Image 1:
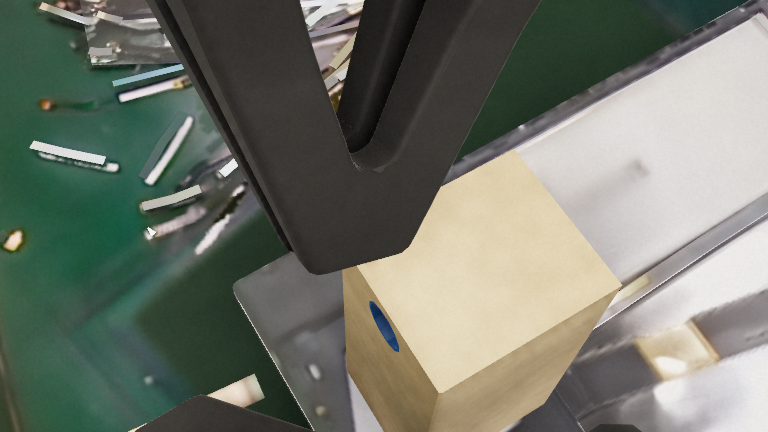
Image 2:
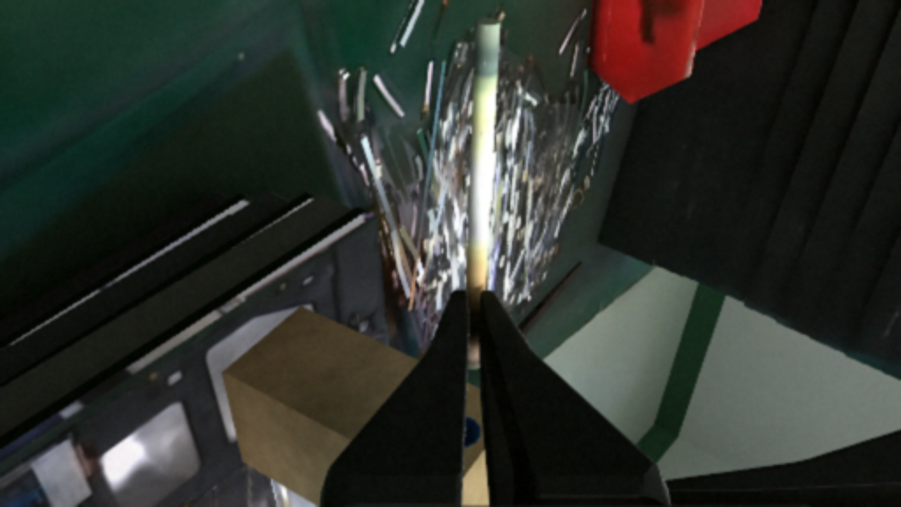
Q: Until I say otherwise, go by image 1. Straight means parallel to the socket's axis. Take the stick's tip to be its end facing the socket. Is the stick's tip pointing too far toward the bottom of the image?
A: Yes
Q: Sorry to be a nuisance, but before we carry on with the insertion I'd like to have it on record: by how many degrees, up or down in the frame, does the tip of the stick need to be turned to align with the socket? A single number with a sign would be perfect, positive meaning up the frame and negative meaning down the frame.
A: +4.4°
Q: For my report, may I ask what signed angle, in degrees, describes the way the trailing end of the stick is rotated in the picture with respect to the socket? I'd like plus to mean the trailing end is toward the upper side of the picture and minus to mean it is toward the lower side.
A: +4.4°
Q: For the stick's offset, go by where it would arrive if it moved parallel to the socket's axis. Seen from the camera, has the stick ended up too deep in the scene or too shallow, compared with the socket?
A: Too shallow
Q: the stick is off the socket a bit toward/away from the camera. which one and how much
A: toward, 1.9 mm
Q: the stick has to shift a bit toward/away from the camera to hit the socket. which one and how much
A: away, 1.9 mm
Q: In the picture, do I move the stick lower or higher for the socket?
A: Move it lower in the picture.
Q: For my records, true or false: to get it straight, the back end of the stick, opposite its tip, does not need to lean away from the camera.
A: True
